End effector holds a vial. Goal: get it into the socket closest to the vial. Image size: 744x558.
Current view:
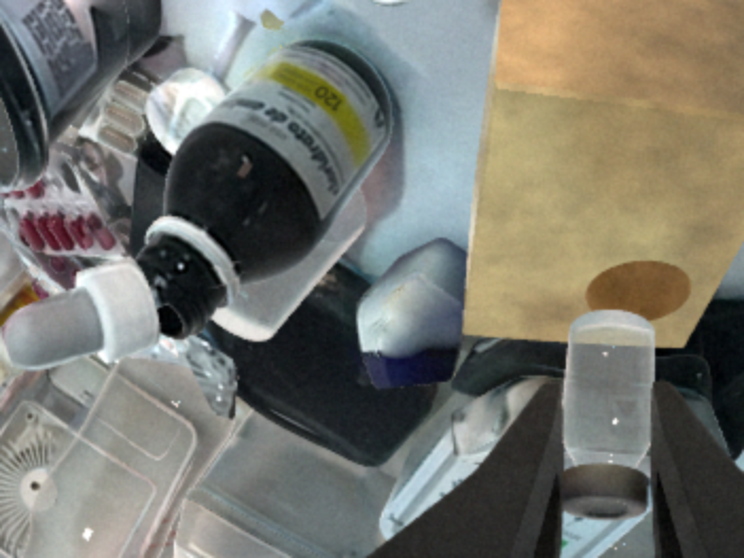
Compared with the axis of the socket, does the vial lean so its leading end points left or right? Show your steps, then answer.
Leading end at [612, 333]
30 mm back along its center line: [604, 484]
If it were straight, that would be at [626, 484]
The difference has a component of 21.6 px left
At about 6.11 px/mm, that's 21.6 / 6.11 = 3.5 mm
Its rear end leans asin(3.5 / 30) = 7° that way, so its leading end points right
=> right
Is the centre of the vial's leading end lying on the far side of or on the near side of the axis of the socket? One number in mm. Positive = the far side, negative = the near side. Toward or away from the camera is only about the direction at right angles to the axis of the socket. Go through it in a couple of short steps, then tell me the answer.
Leading end at [612, 333], socket at [638, 293]
Gap along the axis ≈ 11.9 mm
Pushed straight in, it lands at [607, 283]
Its miss has a component of 13.9 px to the near side
Scale that way ≈ 2.92 px/mm
Offset = 13.9 / 2.92 = 4.8 mm
=> -4.8
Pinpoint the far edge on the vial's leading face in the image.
[615, 355]
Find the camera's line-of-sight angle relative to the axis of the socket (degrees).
55 degrees
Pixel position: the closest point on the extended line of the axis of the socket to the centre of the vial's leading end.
[645, 343]
